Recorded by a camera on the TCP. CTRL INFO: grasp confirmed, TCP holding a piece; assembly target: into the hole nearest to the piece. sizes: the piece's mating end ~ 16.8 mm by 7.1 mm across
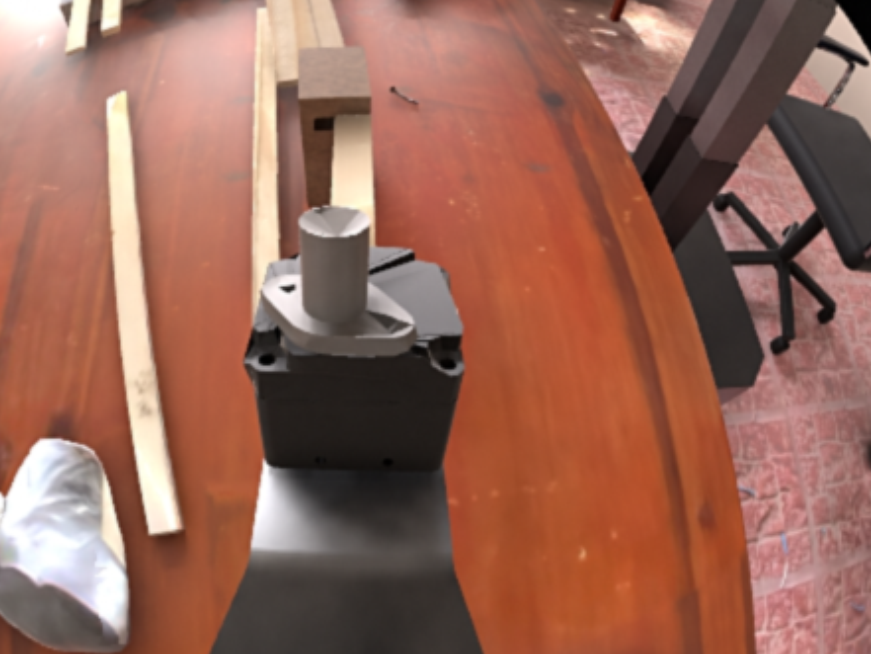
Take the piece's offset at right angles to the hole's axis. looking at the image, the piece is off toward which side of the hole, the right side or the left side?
the right side
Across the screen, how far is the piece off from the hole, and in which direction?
9.0 mm to the right
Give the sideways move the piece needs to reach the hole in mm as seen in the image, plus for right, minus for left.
-9.0 mm
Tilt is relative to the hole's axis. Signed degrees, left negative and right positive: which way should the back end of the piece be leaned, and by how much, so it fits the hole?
+3.5°
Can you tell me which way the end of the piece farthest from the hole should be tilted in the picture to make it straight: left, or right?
Right
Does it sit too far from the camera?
No.
